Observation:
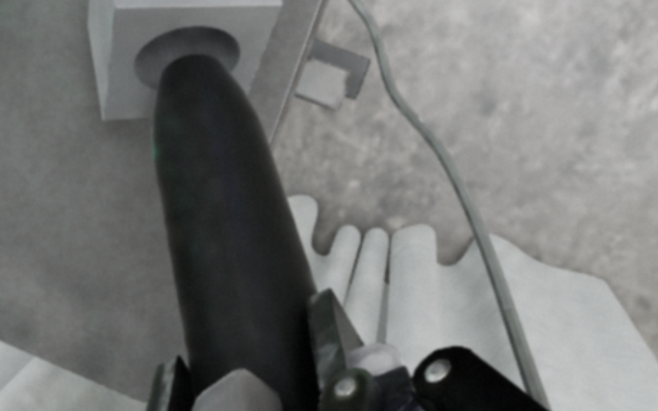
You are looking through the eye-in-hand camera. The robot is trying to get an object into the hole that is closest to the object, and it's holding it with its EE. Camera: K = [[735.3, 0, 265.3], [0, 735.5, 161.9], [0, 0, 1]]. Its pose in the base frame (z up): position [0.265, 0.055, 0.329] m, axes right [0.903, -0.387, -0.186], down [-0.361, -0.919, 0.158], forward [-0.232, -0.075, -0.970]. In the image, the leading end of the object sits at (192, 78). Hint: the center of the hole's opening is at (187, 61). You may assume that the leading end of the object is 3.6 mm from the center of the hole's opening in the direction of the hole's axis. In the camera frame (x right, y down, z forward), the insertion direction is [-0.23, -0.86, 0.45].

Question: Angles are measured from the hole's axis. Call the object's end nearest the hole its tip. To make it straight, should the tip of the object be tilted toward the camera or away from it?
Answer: The tip should be tilted 14° toward the camera.
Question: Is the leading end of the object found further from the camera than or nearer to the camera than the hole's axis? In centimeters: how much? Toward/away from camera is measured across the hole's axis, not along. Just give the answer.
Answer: further, 0.57 cm
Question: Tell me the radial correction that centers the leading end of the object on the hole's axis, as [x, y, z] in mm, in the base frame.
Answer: [1.5, 2.9, 4.7]
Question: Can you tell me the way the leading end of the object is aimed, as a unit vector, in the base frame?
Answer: [-0.09, 0.71, -0.70]
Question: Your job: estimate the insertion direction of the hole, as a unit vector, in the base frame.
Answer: [0.00, 0.85, -0.53]
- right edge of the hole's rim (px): (240, 49)
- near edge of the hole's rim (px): (180, 28)
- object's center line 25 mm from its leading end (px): (204, 125)
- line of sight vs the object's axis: 42 deg
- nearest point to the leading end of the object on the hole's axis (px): (189, 69)
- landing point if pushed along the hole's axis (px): (190, 69)
